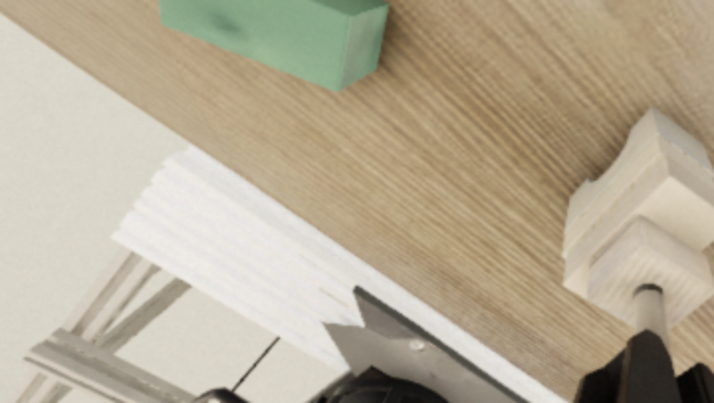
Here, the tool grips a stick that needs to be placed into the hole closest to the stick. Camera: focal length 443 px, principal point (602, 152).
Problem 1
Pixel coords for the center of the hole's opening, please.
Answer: (648, 295)

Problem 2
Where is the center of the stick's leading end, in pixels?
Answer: (648, 300)

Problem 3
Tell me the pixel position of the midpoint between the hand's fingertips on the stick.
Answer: (654, 371)

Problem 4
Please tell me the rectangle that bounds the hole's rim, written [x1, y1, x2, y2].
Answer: [633, 284, 664, 306]

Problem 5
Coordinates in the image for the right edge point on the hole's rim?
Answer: (664, 294)

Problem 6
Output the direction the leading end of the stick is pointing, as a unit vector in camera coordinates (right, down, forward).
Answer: [0.02, -0.45, 0.89]

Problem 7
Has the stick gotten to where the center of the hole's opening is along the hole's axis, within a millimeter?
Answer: no

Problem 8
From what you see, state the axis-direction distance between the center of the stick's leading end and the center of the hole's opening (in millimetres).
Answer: 3.4

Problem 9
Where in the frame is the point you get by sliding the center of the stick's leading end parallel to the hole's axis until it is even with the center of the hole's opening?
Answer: (648, 292)

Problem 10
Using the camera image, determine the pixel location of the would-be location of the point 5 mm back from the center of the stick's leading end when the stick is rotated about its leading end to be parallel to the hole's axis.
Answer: (649, 313)
